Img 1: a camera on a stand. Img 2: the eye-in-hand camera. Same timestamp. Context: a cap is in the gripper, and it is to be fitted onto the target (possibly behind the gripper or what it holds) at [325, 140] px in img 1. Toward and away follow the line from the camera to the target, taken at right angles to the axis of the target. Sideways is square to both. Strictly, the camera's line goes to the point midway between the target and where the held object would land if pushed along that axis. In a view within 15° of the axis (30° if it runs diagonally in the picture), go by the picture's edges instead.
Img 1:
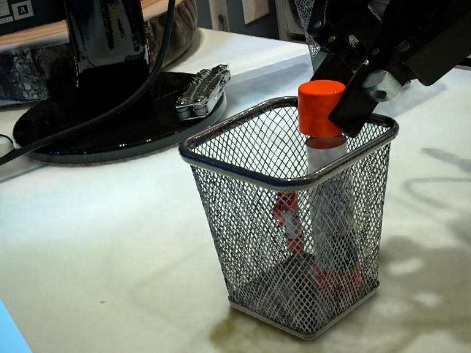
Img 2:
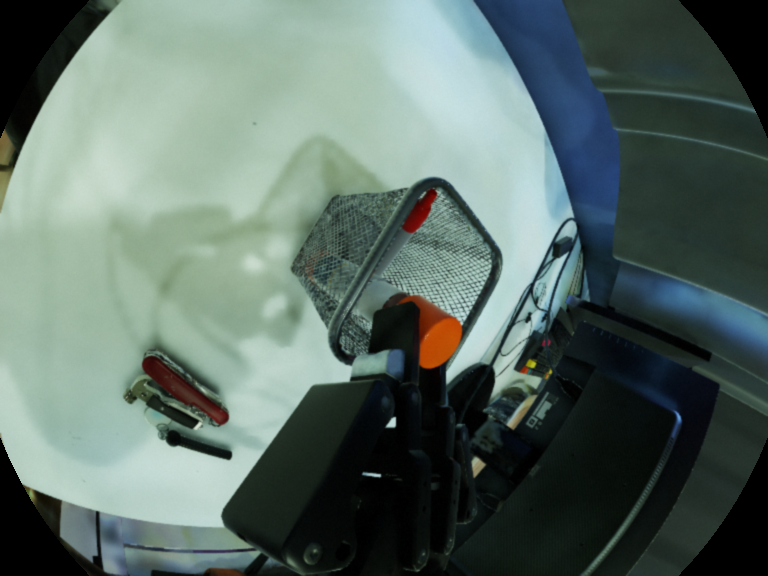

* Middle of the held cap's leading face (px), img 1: (322, 129)
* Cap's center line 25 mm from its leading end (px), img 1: (321, 87)
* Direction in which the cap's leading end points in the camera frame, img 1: [0.05, 0.92, 0.40]
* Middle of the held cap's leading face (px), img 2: (408, 319)
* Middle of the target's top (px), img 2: (397, 313)
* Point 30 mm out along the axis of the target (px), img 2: (438, 339)
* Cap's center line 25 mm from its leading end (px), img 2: (441, 344)
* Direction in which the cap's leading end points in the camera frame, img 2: [-0.53, -0.37, 0.77]
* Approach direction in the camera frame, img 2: [-0.58, -0.32, 0.75]
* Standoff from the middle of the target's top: 7 mm
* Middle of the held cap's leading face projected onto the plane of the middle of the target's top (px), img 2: (399, 314)
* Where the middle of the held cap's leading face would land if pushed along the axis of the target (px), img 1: (323, 140)
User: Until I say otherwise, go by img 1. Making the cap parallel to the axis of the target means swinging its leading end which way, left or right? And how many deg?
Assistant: Right, 4 degrees
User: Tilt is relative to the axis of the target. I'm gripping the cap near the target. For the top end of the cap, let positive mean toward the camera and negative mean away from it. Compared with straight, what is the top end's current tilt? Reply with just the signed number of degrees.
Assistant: -2
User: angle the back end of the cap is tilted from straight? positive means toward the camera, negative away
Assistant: -2°
